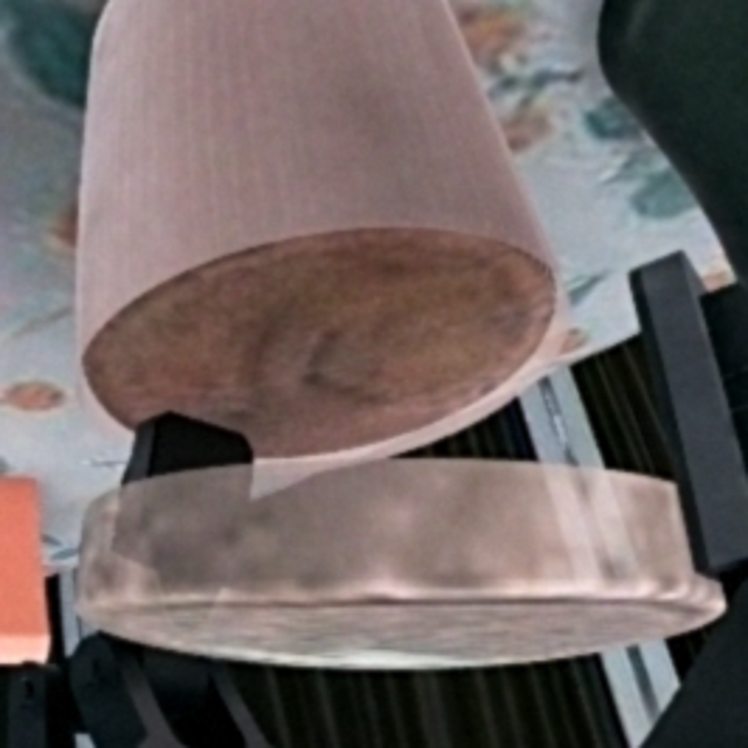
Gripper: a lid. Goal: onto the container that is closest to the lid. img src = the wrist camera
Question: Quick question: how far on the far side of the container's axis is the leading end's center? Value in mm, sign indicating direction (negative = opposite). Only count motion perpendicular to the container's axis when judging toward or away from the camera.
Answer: -7.6
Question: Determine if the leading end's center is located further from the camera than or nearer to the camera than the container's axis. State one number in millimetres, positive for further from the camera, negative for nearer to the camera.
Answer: -7.6
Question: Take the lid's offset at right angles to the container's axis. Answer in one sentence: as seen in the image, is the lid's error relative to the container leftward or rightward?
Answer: Its error is rightward.
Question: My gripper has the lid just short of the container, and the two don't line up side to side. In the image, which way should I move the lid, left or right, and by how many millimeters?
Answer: Left, 4.2 mm
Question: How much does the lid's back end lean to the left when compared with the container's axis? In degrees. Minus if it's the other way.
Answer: 12
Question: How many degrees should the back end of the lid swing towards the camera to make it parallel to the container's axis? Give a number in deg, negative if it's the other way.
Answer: 1
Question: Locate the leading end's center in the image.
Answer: [400, 557]
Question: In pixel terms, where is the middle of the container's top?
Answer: [327, 368]
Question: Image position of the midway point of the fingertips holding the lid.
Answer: [400, 339]
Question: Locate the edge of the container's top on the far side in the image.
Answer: [348, 451]
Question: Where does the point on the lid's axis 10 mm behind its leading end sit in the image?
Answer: [401, 631]
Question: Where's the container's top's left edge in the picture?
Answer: [99, 410]
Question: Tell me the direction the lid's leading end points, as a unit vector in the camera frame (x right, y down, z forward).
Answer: [-0.04, -0.81, 0.58]
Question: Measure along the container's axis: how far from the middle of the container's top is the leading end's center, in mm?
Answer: 33.4 mm
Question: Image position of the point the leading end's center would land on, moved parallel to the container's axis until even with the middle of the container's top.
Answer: [349, 340]
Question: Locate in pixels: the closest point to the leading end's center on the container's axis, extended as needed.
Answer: [372, 575]
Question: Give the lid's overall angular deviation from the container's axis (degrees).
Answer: 12°
